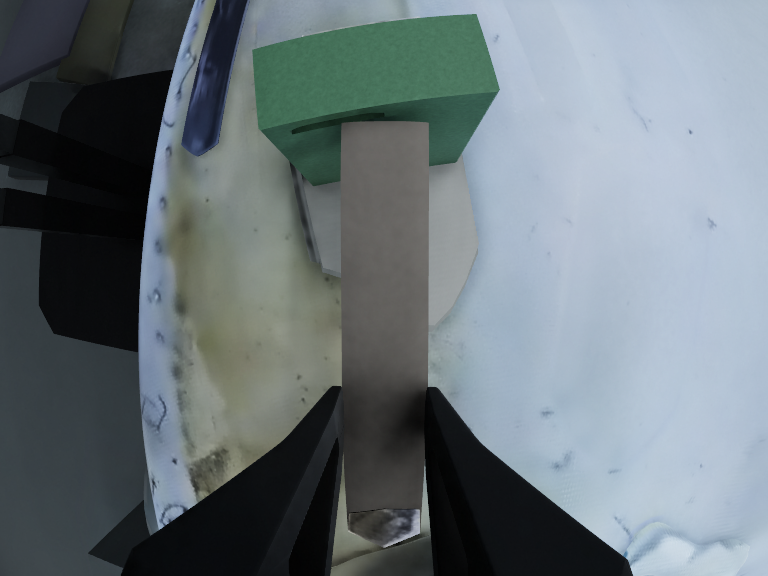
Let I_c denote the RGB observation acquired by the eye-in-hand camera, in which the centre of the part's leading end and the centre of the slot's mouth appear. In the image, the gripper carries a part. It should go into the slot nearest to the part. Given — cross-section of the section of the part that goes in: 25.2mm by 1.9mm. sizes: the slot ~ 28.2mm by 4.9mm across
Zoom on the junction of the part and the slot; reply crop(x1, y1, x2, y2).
crop(110, 30, 570, 490)
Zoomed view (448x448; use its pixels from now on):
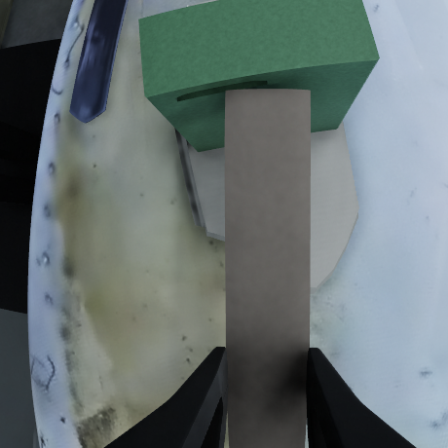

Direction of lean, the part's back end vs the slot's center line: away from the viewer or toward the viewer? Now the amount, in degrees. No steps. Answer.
1° away

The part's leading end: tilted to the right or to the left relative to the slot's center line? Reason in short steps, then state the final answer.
Leading end at (267, 89)
50 mm back along its center line: (267, 258)
If it were straight, that would be at (297, 256)
The difference has a component of 29.4 px to the left
At about 3.5 px/mm, that's 29.4 / 3.5 = 8.4 mm
Its back end leans asin(8.4 / 50) = 10° that way, so its leading end points to the right
Final answer: Right

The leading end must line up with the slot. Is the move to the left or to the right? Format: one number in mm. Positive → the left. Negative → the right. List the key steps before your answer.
Leading end at (267, 89), slot at (220, 89)
Gap along the axis ≈ 2.9 mm
Pushed straight in, it lands at (266, 81)
Its miss has a component of 46.3 px to the right
Scale that way ≈ 3.35 px/mm
Offset = 46.3 / 3.35 = 13.8 mm
Final answer: 13.8

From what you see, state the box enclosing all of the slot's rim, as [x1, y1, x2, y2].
[175, 80, 267, 101]

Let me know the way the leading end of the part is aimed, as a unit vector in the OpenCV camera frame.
[0.00, -1.00, -0.06]

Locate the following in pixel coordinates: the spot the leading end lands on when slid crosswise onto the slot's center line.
(222, 98)
